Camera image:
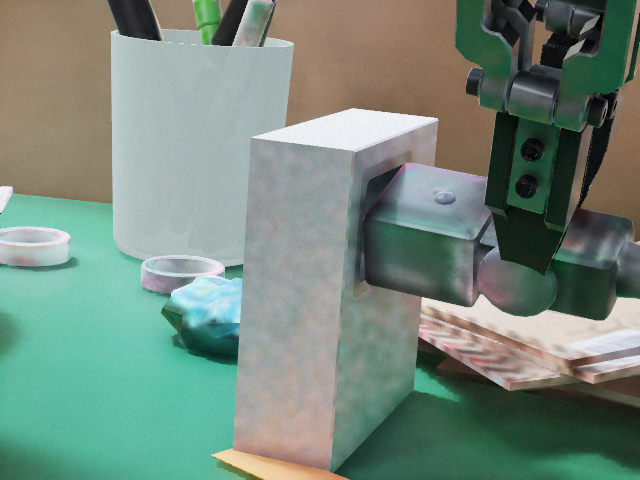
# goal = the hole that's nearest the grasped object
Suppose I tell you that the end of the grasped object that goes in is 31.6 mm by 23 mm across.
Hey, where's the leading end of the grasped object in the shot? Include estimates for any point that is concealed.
(383, 221)
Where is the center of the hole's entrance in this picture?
(383, 221)
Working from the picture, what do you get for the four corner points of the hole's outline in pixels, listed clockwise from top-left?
(367, 180), (407, 162), (398, 256), (358, 284)
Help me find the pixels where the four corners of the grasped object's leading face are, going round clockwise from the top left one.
(404, 159), (404, 226), (362, 285), (360, 216)
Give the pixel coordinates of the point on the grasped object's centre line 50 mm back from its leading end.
(558, 258)
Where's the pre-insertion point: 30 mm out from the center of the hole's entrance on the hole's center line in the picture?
(487, 236)
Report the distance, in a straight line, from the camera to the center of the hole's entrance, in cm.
36.1 cm
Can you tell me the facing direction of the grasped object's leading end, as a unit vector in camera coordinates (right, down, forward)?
[-0.91, -0.20, 0.37]
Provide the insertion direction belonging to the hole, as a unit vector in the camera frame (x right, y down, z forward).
[-0.93, -0.14, 0.33]
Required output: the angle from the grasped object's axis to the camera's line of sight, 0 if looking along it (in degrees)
71 degrees
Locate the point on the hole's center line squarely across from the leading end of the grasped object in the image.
(388, 221)
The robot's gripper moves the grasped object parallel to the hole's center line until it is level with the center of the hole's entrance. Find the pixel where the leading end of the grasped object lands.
(379, 220)
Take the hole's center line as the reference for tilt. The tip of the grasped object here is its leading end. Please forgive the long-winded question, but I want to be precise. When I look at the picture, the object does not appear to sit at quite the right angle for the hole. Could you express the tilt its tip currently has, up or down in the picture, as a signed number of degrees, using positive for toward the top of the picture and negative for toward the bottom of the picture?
+4°
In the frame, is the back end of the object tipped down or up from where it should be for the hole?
down
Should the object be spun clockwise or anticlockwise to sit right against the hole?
clockwise
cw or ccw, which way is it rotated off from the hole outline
ccw
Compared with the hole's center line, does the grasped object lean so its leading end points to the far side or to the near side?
Far side
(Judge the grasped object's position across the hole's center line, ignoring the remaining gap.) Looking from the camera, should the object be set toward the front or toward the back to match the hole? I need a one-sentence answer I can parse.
It should be set toward the back.
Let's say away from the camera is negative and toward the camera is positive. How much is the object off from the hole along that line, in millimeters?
+5 mm
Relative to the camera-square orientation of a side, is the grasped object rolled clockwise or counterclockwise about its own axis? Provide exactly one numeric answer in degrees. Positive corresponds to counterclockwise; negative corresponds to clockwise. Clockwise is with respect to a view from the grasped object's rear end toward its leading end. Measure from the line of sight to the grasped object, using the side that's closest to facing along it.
36
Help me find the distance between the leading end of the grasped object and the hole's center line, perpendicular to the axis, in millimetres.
5 mm
